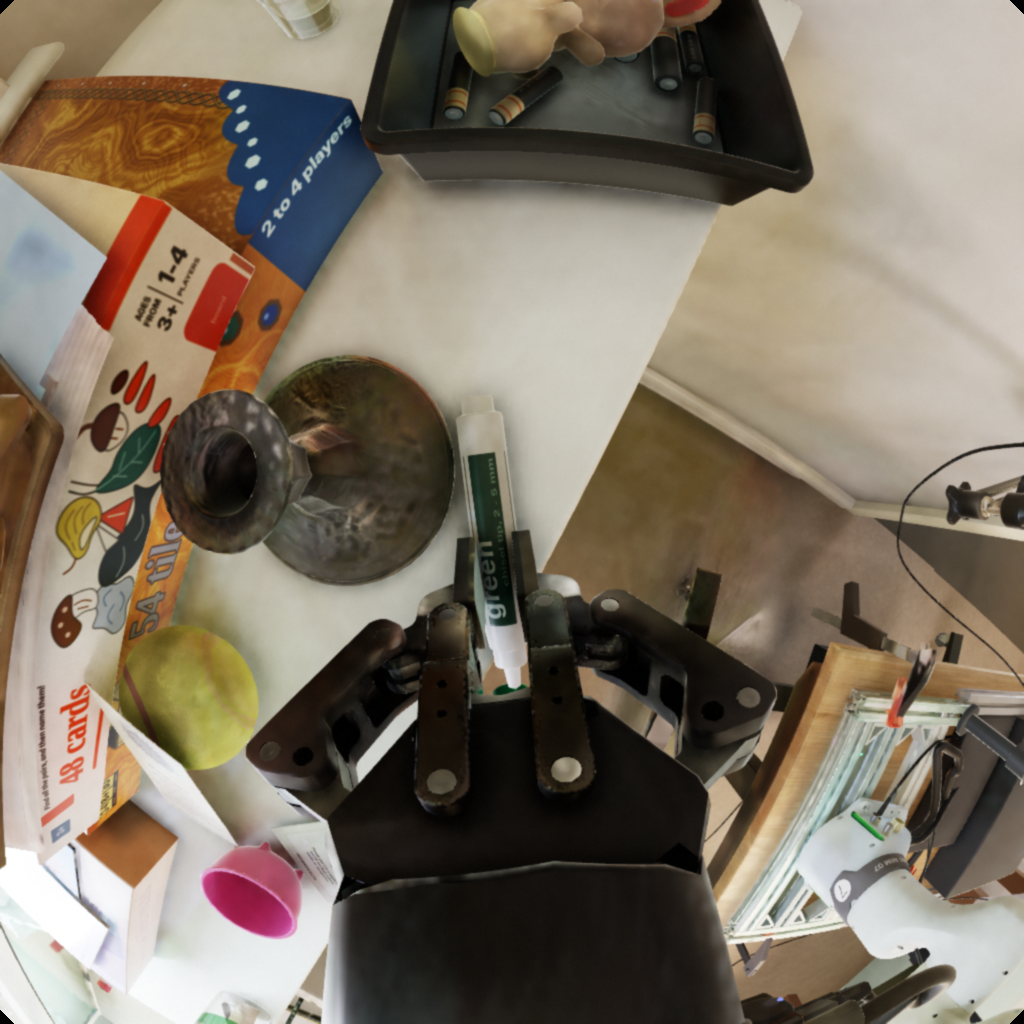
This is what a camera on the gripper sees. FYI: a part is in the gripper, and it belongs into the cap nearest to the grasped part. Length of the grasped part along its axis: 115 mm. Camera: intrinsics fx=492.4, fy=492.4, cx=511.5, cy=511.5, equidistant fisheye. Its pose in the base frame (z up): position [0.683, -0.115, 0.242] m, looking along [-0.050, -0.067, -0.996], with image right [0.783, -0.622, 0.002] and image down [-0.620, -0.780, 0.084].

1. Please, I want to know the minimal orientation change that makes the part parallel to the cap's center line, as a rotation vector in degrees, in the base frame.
[-1, 1, 0]
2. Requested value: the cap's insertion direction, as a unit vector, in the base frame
[-0.52, -0.85, 0.00]
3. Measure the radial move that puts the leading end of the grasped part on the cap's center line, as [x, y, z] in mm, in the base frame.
[-1.7, 1.0, -2.3]
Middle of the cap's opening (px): (510, 690)
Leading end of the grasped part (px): (515, 689)
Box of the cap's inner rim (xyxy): [494, 683, 526, 697]
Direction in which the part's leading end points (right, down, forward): [0.12, 0.99, 0.11]
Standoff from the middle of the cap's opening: 1.2 mm
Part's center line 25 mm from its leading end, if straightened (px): (507, 632)
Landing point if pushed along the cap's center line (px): (515, 692)
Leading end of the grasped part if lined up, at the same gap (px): (510, 687)
